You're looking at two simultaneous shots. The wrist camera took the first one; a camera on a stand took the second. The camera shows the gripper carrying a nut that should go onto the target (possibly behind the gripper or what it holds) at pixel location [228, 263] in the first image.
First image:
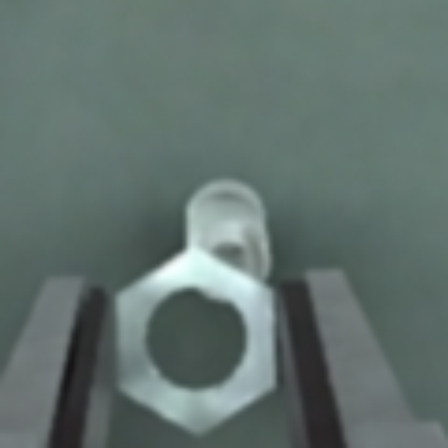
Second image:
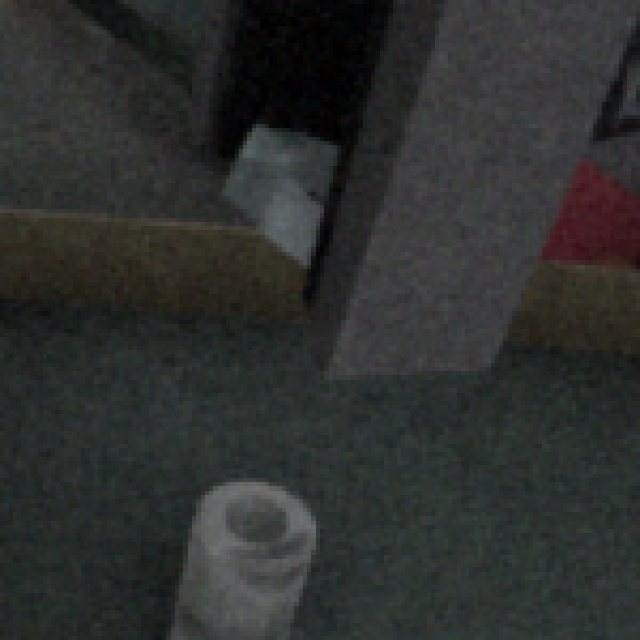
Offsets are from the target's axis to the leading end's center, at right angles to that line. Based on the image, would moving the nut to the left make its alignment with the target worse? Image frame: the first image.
Yes

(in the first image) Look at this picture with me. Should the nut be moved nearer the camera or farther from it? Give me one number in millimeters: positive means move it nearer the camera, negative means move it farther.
-2.4 mm

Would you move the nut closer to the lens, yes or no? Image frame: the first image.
No

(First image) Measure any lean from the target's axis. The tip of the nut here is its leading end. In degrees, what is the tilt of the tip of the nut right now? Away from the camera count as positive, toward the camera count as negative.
+19°
